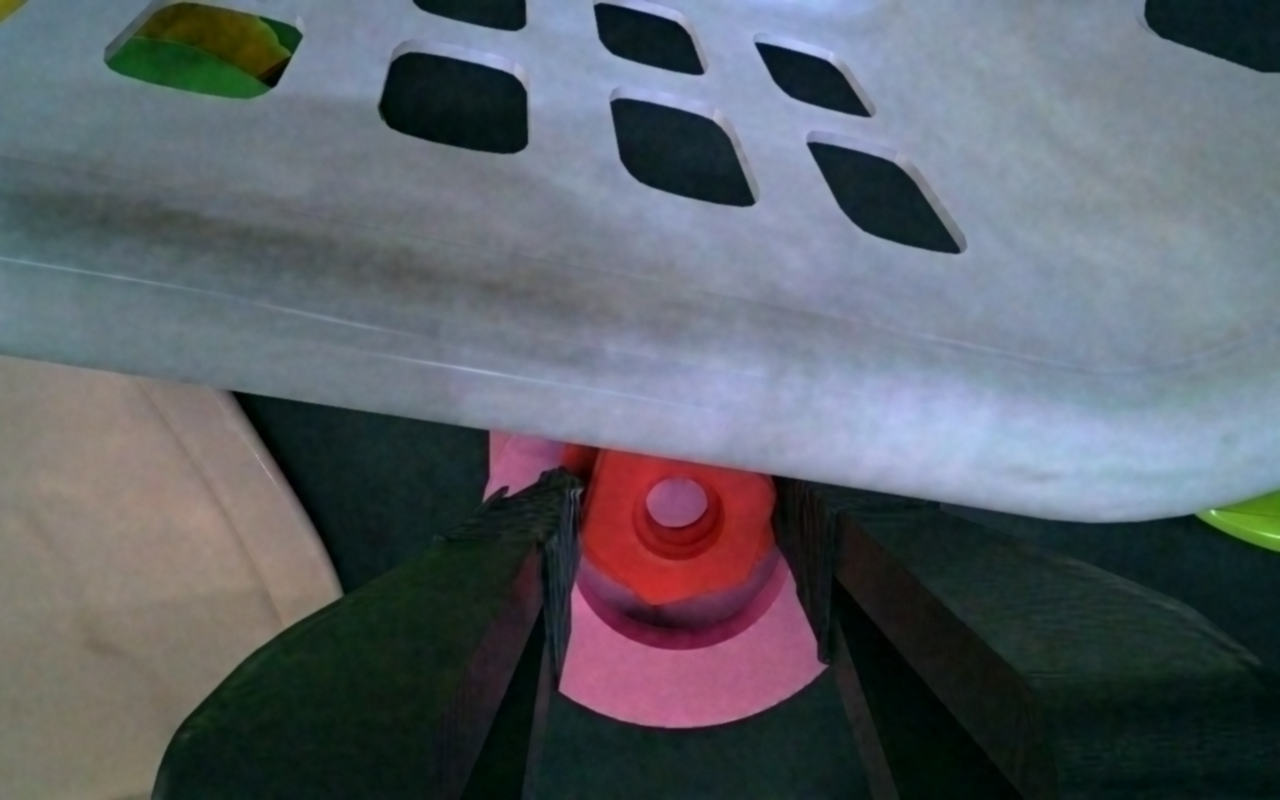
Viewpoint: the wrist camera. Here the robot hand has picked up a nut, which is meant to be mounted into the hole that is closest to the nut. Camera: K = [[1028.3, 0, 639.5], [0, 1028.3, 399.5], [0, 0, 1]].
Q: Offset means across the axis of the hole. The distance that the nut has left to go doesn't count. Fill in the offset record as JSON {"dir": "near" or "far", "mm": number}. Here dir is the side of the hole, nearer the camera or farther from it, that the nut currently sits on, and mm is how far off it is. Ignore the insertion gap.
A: {"dir": "near", "mm": 13}
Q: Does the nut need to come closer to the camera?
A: No.
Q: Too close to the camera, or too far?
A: Too close.
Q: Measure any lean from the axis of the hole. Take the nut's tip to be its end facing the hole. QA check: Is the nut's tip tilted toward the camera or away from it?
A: The tip is tilted 2° toward the camera.
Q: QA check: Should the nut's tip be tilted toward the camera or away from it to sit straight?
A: The tip should be tilted 2° away from the camera.
